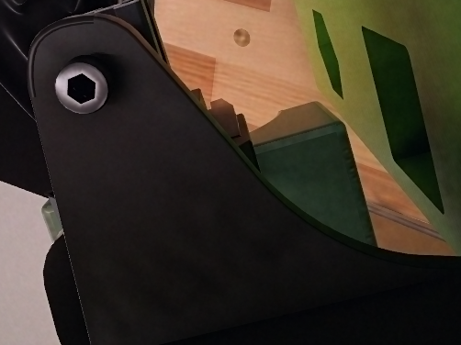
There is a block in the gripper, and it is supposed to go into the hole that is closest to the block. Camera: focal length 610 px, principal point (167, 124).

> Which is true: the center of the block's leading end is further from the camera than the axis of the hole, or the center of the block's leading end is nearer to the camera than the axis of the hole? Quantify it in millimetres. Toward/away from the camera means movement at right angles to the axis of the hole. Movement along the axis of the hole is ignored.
Nearer, 1.3 mm
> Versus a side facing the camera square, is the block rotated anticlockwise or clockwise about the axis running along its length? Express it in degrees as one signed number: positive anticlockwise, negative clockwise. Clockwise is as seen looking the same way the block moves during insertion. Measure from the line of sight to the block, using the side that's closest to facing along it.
-17.8
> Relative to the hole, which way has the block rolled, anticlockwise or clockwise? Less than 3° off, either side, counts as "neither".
Anticlockwise
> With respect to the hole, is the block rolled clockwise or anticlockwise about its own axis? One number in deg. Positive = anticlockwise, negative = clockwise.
5.5
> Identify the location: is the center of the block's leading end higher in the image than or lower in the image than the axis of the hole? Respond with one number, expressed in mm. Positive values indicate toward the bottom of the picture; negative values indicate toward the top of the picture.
9.8
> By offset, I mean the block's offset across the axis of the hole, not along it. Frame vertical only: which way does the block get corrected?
Toward the top
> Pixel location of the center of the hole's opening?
(399, 112)
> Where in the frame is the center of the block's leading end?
(350, 174)
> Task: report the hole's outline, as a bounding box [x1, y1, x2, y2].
[360, 25, 445, 217]
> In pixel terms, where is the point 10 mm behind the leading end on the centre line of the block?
(303, 187)
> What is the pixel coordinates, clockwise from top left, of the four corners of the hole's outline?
(360, 25), (407, 47), (445, 217), (393, 159)
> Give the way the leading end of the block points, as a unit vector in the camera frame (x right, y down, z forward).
[0.95, -0.28, -0.14]
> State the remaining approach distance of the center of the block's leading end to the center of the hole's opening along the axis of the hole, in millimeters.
13.6 mm
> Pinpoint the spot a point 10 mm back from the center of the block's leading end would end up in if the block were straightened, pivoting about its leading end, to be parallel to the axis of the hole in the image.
(303, 187)
